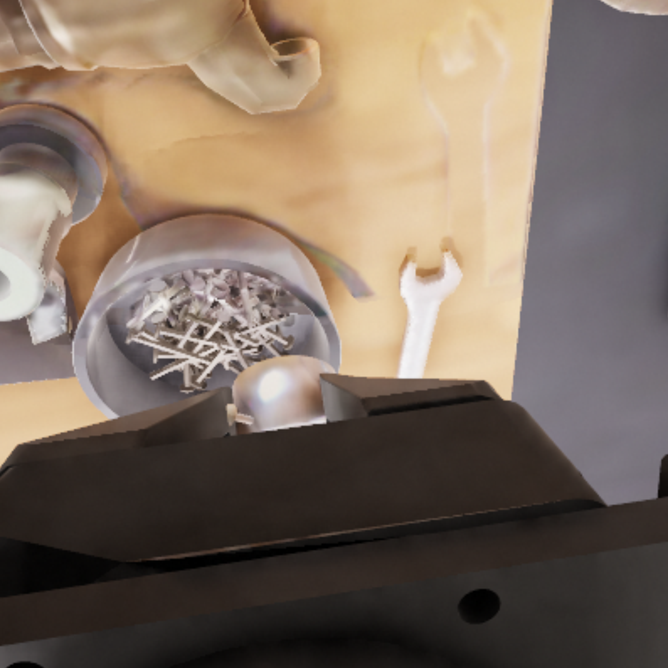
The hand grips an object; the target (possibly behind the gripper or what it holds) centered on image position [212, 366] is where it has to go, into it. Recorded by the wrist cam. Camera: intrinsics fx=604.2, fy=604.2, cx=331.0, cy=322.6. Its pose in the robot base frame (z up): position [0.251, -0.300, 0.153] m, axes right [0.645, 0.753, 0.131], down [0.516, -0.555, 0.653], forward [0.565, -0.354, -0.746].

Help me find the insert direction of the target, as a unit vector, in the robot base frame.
[0.00, 0.00, -1.00]
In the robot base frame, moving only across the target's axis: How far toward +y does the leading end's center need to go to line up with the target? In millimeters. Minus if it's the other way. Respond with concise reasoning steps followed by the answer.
Move to the right ≈ -20.0 mm, along [0.70, 0.72, 0.00]
Move away from the viewer ≈ 4.8 mm, along [0.72, -0.70, 0.00]
y: -20.0 × 0.72 + 4.8 × -0.7 = -17.8 mm
Answer: -17.8
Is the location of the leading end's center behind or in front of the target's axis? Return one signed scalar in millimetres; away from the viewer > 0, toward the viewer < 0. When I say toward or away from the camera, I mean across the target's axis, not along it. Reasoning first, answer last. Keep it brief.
Leading end at [285, 385], target at [212, 366]
Gap along the axis ≈ 13.4 mm
Pushed straight in, it lands at [281, 351]
Its miss has a component of 11.9 px toward the viewer
Scale that way ≈ 2.47 px/mm
Offset = 11.9 / 2.47 = 4.8 mm
Answer: -4.8
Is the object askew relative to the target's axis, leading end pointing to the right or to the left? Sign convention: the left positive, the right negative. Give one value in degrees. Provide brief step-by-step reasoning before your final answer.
Leading end at [285, 385]
10 mm back along its center line: [288, 417]
If it were straight, that would be at [287, 412]
The difference has a component of 0.7 px to the right
At about 3.81 px/mm, that's 0.7 / 3.81 = 0.2 mm
Its tail end leans asin(0.2 / 10) = 1° that way, so its leading end points to the left
Answer: 1
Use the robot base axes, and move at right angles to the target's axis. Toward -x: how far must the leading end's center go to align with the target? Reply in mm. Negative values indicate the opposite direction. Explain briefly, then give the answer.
Move to the right ≈ -20.0 mm, along [0.70, 0.72, 0.00]
Move away from the viewer ≈ 4.8 mm, along [0.72, -0.70, 0.00]
x: -20.0 × 0.7 + 4.8 × 0.72 = -10.5 mm
Answer: 10.5
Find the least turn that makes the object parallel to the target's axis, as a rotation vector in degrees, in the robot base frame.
[-8, -9, 0]
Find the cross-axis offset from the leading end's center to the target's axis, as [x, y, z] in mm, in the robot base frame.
[-10.5, -17.7, 0.0]
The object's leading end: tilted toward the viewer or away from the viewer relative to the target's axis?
Toward
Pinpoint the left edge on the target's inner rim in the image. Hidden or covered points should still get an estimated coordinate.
[87, 372]
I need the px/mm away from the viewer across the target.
2.4
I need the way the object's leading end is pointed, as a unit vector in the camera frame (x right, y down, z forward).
[-0.13, -0.79, 0.59]
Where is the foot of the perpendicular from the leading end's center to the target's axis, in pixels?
[211, 401]
